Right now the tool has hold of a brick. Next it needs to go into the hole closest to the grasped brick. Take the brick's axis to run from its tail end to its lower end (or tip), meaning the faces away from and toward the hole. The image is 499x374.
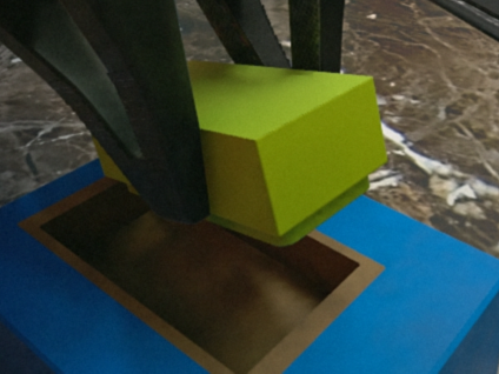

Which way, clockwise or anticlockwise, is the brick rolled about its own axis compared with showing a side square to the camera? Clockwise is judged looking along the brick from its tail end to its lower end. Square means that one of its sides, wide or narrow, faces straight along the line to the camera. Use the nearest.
Anticlockwise
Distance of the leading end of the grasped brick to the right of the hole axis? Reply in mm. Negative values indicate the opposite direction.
11.8
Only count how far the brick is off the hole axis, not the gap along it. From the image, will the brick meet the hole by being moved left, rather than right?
Yes
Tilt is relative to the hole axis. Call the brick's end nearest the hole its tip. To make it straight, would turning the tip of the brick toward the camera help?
No
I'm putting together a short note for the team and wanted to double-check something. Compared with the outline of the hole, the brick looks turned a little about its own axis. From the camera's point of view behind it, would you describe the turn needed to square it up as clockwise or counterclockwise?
Counterclockwise
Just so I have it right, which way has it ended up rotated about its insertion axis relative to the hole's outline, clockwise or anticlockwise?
Clockwise
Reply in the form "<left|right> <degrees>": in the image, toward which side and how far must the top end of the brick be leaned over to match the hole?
right 8
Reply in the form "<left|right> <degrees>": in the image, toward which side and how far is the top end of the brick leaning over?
left 8
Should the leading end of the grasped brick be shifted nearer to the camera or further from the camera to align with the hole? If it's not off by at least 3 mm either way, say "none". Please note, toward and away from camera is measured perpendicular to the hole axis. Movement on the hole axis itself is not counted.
none
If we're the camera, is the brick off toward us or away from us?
away from us
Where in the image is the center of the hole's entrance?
[194, 244]
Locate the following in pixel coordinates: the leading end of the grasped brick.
[241, 188]
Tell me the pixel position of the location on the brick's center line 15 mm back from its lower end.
[225, 127]
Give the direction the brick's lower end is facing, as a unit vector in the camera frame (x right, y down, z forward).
[0.17, 0.93, 0.32]
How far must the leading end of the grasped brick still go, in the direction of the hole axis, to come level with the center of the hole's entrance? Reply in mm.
12.8 mm
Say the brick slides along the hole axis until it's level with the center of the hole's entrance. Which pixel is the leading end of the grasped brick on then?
[245, 232]
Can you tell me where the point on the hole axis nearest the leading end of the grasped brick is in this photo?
[188, 200]
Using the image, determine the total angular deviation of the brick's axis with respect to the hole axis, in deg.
15°
